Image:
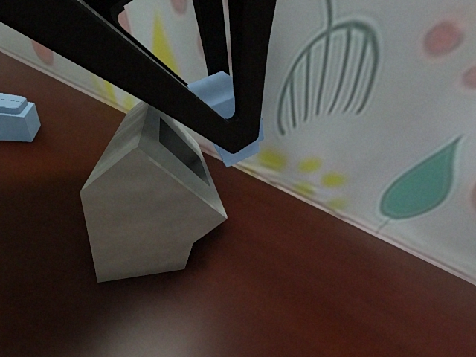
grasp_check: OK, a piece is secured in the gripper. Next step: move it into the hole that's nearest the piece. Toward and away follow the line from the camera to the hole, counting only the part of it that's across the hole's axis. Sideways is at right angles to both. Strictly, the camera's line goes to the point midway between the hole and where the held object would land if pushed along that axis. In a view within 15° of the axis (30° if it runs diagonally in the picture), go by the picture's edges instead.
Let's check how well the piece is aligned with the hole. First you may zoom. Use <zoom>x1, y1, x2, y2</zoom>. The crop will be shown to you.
<zoom>110, 50, 280, 220</zoom>
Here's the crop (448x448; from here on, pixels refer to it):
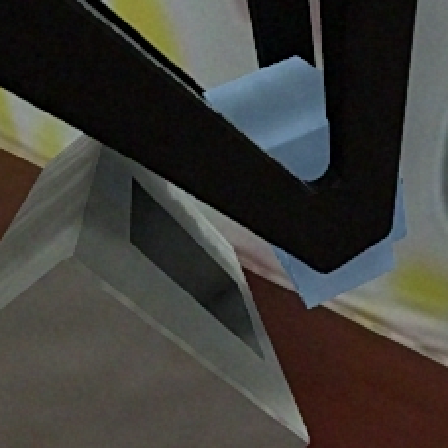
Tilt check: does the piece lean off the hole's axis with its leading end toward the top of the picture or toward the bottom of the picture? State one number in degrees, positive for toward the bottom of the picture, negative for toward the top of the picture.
-13
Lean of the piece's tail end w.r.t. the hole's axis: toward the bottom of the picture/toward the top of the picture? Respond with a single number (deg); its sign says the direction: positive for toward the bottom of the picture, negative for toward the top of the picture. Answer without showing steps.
13
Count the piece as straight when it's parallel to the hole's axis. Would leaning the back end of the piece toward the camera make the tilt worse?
No
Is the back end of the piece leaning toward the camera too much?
No
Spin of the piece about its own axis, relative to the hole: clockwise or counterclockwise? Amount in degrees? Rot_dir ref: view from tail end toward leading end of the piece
8 deg counterclockwise
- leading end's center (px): [256, 203]
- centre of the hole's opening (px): [198, 267]
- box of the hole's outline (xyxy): [129, 175, 266, 363]
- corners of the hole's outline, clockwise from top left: [131, 175], [237, 282], [266, 363], [129, 241]
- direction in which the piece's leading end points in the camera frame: [-0.89, 0.44, -0.11]
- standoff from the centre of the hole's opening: 17 mm
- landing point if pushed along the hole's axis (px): [187, 257]
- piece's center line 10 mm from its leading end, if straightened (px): [298, 170]
